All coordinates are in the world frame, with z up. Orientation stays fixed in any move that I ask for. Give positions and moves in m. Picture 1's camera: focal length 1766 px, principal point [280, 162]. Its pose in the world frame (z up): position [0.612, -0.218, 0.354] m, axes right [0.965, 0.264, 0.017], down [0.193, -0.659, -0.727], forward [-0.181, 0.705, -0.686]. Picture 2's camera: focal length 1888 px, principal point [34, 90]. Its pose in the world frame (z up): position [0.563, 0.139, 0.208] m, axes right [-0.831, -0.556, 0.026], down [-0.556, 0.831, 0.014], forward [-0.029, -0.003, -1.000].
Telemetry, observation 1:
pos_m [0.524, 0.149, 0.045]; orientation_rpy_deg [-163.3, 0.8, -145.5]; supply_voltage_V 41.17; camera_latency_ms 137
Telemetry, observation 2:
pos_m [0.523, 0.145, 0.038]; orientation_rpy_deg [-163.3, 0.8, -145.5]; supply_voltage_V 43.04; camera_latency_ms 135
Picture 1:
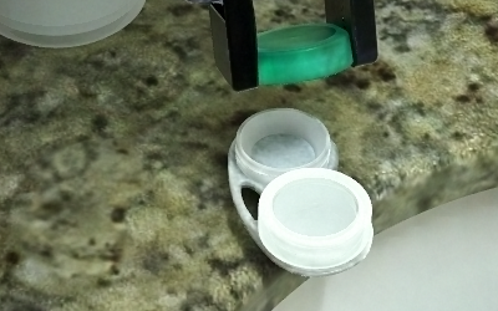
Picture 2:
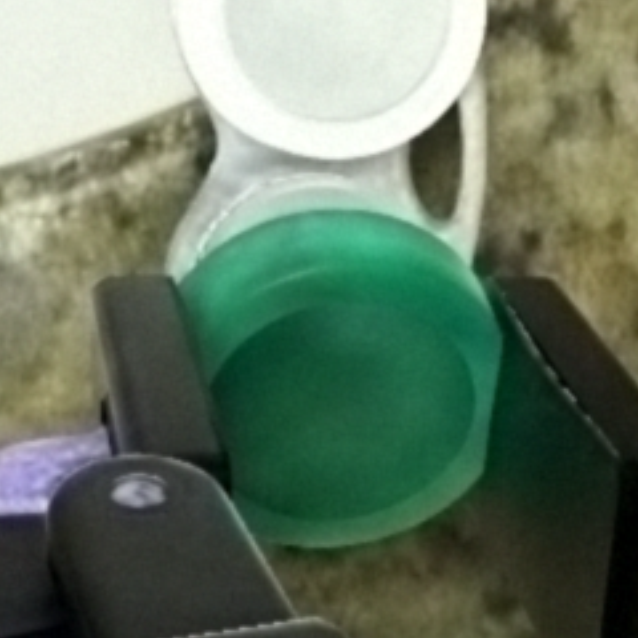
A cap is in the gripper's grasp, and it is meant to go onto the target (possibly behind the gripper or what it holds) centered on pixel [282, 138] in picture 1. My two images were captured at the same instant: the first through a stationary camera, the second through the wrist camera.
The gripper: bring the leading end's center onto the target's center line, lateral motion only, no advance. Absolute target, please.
[0.520, 0.142, 0.038]
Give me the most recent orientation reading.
[-163.3, 0.8, -145.5]
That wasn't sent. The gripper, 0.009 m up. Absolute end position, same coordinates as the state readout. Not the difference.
[0.523, 0.145, 0.047]
